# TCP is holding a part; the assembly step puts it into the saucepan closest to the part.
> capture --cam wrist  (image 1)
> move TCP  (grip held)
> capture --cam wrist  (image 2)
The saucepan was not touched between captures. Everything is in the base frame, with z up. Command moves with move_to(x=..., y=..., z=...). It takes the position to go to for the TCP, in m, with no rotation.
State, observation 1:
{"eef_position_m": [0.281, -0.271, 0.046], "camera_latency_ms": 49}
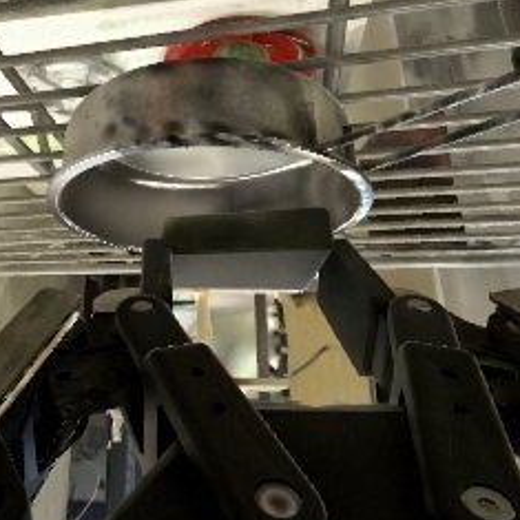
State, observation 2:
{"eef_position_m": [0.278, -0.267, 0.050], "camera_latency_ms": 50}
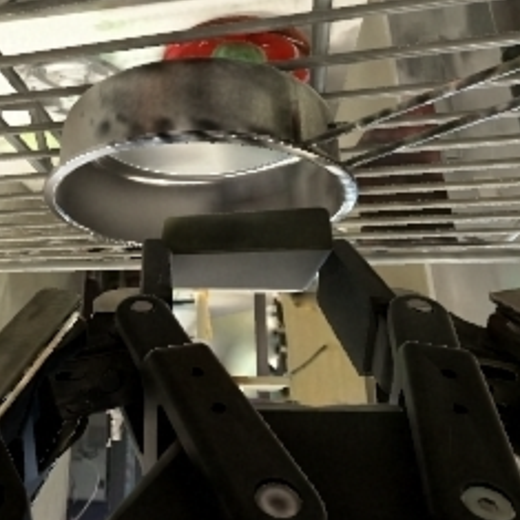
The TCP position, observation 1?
[0.281, -0.271, 0.046]
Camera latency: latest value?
50 ms
